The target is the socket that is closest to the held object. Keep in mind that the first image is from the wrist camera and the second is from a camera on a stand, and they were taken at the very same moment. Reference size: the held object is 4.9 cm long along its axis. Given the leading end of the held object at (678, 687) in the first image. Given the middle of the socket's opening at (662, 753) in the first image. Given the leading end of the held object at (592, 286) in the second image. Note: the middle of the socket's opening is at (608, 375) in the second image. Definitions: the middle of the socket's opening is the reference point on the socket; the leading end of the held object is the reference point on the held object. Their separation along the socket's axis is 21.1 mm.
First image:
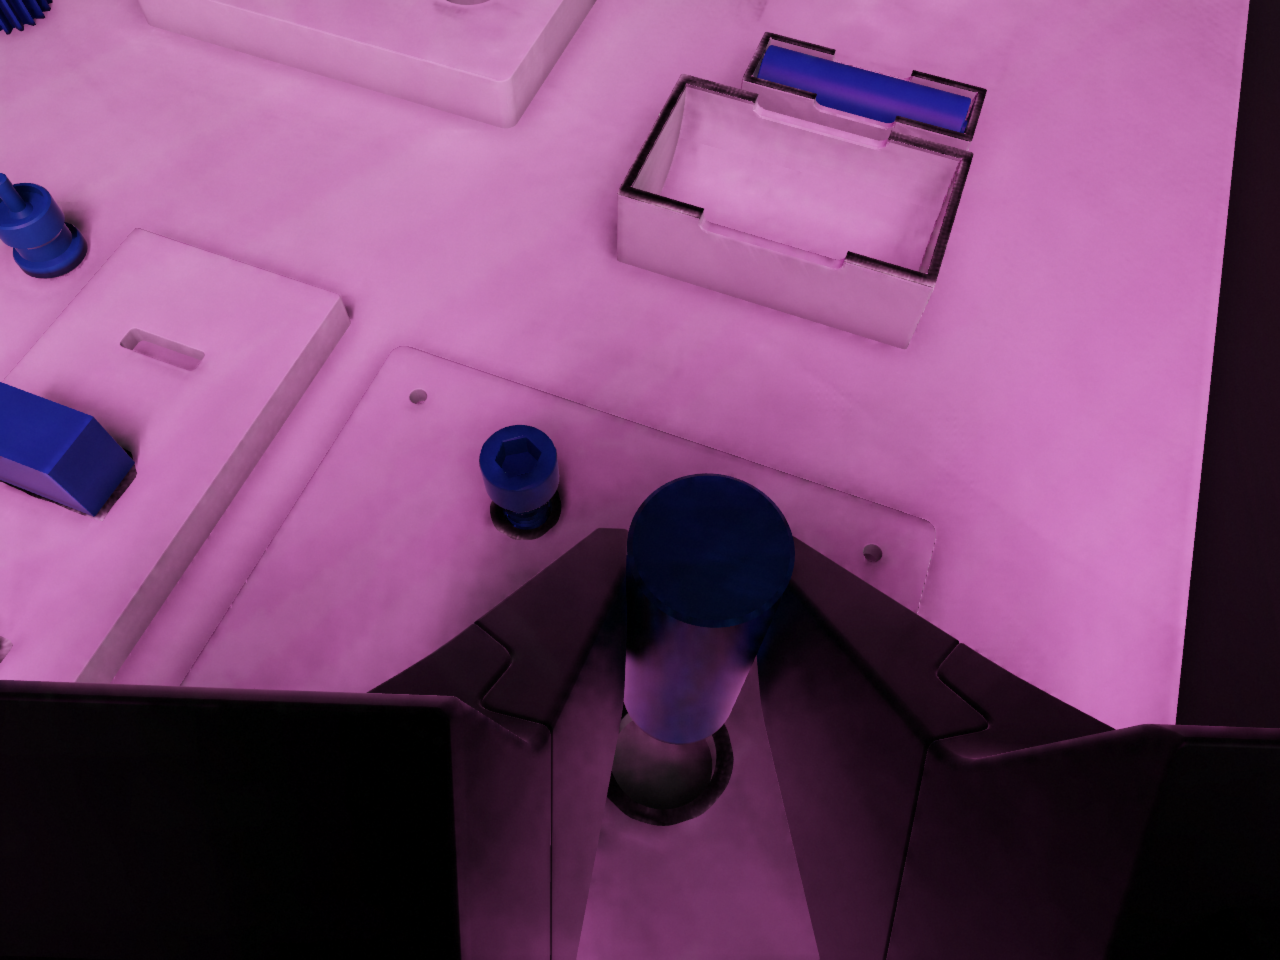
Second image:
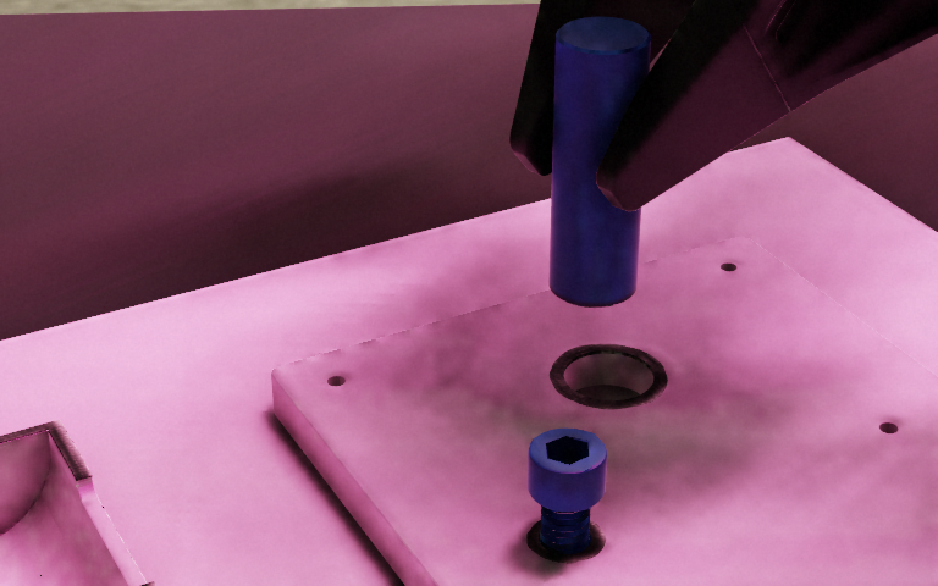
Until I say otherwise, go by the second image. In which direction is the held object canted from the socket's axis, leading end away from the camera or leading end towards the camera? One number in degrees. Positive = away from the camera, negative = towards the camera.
-1
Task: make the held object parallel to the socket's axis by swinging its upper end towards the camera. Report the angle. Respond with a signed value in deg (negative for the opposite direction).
1
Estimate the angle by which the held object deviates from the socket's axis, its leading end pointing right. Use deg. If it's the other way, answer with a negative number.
0
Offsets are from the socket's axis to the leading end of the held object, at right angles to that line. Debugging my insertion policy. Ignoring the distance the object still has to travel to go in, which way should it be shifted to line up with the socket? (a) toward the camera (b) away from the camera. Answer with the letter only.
b
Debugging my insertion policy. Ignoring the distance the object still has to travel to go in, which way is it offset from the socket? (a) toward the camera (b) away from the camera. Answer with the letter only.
a
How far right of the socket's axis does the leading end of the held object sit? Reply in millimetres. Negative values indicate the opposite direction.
-3.7
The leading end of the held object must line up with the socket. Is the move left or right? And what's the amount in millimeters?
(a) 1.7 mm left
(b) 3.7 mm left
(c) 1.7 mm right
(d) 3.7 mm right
d
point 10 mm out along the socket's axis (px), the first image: (665, 738)
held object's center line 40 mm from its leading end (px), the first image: (702, 582)
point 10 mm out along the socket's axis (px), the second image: (610, 330)
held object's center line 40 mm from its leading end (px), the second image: (601, 85)
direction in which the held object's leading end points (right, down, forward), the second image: [0.00, 0.86, 0.51]
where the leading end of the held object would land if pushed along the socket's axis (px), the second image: (588, 382)
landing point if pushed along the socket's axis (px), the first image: (670, 725)
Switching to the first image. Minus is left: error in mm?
1.3 mm
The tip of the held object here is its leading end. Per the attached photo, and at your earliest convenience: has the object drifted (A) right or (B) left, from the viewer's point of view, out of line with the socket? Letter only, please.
A
